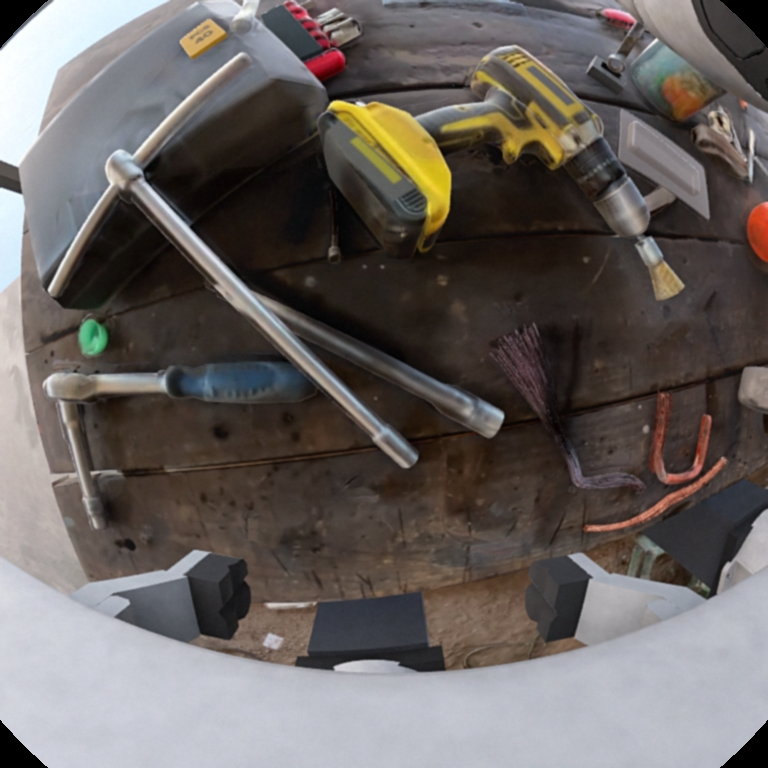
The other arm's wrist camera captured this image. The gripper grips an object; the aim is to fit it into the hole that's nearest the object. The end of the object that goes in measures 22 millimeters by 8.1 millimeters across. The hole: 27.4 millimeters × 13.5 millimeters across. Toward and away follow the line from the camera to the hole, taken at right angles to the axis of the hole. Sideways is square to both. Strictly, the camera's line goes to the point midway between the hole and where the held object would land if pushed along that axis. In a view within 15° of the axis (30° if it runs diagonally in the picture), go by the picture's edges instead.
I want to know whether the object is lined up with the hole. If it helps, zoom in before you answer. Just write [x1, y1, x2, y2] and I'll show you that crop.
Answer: [570, 20, 670, 120]
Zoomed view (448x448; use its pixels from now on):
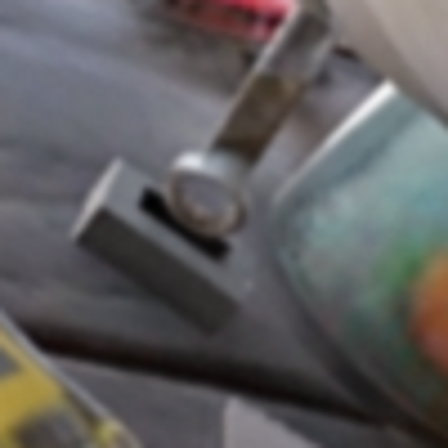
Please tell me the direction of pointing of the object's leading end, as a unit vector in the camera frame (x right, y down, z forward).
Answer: [0.08, -0.08, 0.99]
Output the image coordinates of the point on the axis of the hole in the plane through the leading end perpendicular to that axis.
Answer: (191, 220)
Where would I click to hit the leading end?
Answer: (191, 221)
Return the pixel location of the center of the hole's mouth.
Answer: (186, 227)
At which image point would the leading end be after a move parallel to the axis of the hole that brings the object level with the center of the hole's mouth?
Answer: (185, 227)
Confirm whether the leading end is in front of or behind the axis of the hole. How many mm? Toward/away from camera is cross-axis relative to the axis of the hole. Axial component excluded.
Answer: Hard to tell from this view: somewhere between 3.0 mm in front and 8.0 mm behind. I'd look again from closer, or from another side.
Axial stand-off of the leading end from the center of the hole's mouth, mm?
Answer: 3.0 mm
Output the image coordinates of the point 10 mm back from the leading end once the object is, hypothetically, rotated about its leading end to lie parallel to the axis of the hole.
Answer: (209, 200)
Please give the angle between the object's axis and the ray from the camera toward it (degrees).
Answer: 57°
